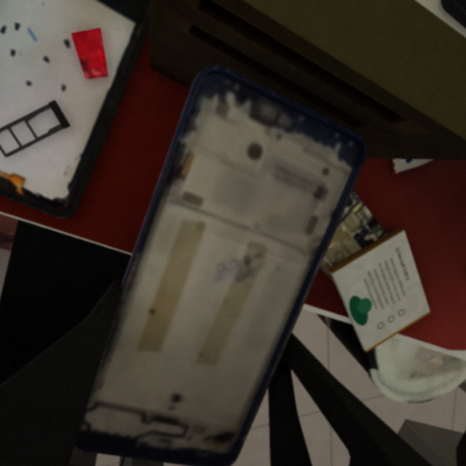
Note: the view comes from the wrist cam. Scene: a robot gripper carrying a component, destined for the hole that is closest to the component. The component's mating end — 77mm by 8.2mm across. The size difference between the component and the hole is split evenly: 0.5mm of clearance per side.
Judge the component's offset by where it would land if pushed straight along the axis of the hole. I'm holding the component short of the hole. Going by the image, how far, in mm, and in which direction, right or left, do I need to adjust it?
6.8 mm, left

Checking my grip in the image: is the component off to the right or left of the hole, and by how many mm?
Right, 6.8 mm

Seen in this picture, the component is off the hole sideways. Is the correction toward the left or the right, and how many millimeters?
Toward the left, 6.8 mm

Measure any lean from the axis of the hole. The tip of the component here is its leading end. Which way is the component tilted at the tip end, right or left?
Left

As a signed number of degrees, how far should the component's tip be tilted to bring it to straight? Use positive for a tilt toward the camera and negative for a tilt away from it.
+2°

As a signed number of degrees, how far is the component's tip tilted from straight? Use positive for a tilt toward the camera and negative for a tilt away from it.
-2°

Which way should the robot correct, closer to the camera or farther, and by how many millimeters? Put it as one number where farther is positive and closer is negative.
-2.1 mm

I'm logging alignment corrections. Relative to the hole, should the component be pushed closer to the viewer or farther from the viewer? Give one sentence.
It should be pushed closer to the viewer.

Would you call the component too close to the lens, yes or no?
No
